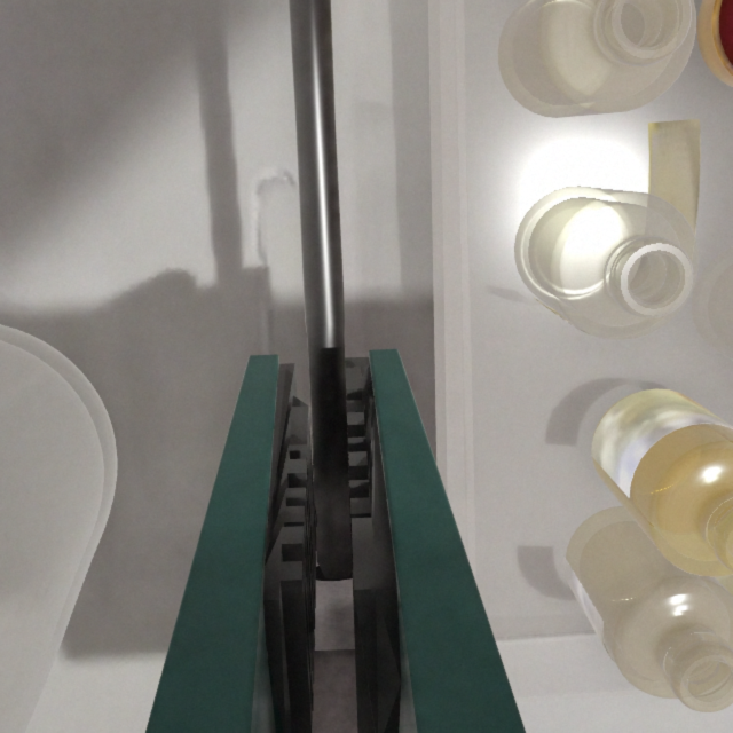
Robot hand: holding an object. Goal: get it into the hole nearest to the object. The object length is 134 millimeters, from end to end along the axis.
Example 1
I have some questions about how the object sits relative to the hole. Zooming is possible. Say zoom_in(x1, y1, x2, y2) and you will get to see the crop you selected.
zoom_in(210, 390, 520, 700)
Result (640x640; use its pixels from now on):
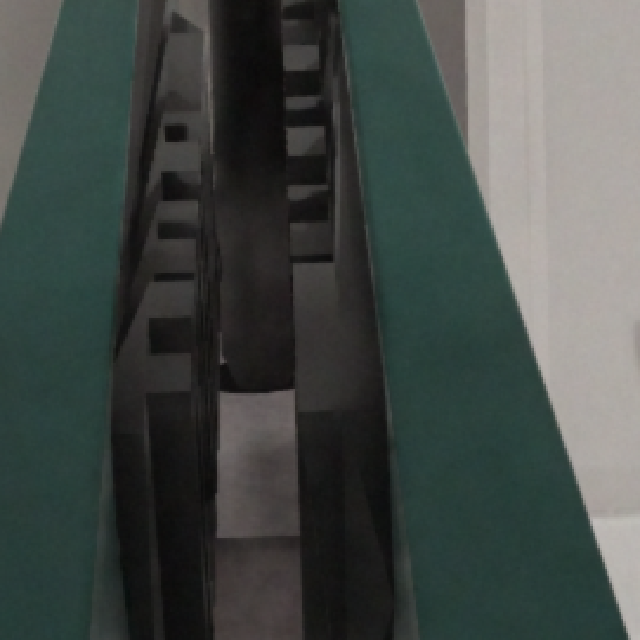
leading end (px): (263, 385)
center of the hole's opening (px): (265, 373)
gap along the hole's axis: 2 mm
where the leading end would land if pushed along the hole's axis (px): (265, 414)
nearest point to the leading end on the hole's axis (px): (264, 346)

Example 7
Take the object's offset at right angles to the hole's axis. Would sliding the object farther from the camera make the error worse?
No

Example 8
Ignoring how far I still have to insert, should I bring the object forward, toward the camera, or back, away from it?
I should bring it back.

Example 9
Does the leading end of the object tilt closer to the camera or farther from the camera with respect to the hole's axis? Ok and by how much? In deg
farther, 1.1°
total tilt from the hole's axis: 1.1°
